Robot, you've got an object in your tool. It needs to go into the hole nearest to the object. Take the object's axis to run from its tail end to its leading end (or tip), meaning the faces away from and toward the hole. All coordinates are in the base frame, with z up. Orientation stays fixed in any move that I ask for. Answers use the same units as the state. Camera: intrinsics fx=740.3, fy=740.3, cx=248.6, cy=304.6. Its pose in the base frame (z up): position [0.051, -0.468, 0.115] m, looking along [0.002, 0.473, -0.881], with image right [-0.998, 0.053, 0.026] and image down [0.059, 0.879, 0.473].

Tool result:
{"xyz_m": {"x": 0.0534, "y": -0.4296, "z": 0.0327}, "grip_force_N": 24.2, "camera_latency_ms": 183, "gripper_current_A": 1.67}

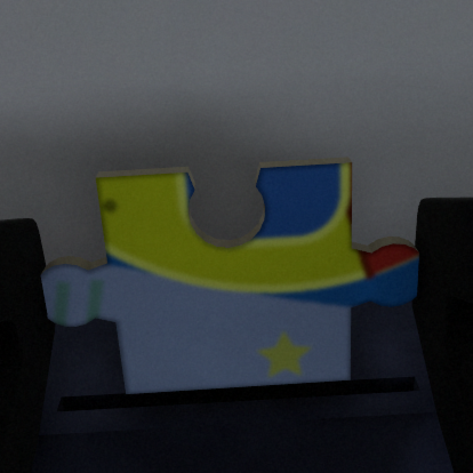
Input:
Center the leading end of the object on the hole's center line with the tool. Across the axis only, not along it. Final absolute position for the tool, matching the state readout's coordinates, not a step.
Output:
{"x": 0.0536, "y": -0.4296, "z": 0.0309}
